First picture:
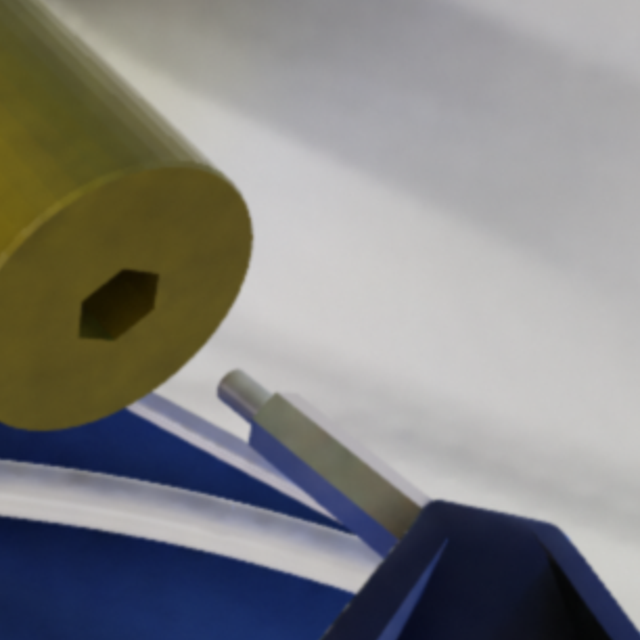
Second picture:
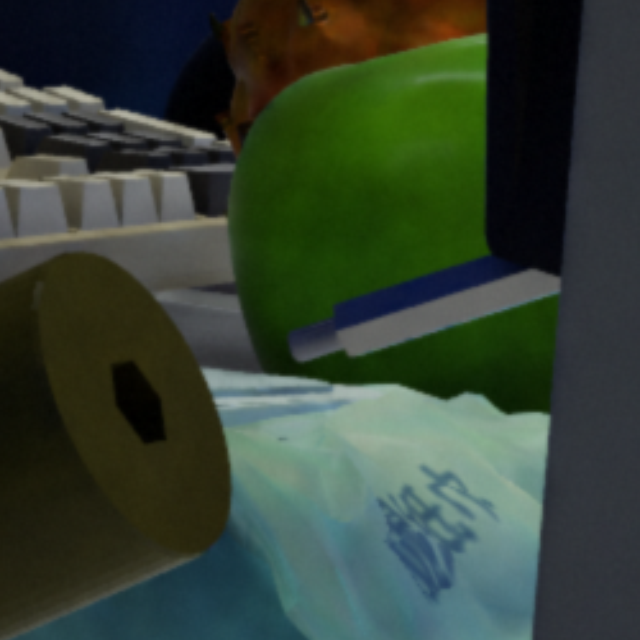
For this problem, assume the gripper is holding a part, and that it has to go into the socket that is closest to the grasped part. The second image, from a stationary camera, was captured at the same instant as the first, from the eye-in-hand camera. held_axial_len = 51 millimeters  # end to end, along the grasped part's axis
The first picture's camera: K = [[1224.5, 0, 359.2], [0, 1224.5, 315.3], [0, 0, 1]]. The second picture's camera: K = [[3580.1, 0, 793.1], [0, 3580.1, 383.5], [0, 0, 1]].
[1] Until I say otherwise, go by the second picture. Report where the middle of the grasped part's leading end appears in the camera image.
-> (293, 347)

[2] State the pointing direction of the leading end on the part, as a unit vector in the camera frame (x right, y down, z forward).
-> [-0.93, 0.29, 0.22]

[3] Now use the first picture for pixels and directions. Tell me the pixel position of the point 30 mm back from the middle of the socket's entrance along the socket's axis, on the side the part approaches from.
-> (333, 548)

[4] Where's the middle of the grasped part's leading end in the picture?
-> (228, 382)

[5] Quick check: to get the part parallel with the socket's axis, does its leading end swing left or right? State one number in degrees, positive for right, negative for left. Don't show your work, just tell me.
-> 7

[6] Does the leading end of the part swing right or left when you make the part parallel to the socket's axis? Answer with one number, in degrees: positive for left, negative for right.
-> -7

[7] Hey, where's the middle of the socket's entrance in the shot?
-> (119, 305)

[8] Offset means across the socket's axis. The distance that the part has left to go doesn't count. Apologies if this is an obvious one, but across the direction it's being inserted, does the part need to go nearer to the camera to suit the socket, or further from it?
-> further

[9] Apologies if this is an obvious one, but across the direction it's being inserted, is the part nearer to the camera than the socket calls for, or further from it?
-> nearer

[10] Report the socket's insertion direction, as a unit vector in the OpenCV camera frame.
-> [-0.63, -0.61, 0.48]

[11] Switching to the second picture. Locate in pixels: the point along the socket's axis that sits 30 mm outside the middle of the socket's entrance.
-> (428, 270)

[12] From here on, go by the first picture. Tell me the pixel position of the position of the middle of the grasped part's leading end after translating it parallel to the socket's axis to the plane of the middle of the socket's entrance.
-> (131, 276)

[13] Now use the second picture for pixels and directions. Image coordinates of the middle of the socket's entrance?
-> (138, 401)

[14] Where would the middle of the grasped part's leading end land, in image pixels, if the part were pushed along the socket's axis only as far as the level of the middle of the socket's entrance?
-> (158, 408)

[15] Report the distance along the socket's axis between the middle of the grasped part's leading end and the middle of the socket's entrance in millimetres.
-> 14.3 mm

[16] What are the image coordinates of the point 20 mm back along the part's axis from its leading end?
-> (502, 280)

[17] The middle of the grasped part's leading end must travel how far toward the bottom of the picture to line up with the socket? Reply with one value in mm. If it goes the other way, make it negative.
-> -1.3

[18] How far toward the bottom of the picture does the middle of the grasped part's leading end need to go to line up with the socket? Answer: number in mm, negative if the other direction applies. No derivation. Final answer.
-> -1.3

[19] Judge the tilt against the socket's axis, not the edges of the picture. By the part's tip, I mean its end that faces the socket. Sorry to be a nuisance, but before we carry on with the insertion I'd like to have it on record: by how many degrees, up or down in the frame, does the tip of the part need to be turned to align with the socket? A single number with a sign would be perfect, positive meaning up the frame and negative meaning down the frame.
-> -6°

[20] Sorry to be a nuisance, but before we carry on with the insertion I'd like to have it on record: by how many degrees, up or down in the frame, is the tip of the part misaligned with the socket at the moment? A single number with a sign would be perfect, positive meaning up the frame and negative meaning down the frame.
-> +6°
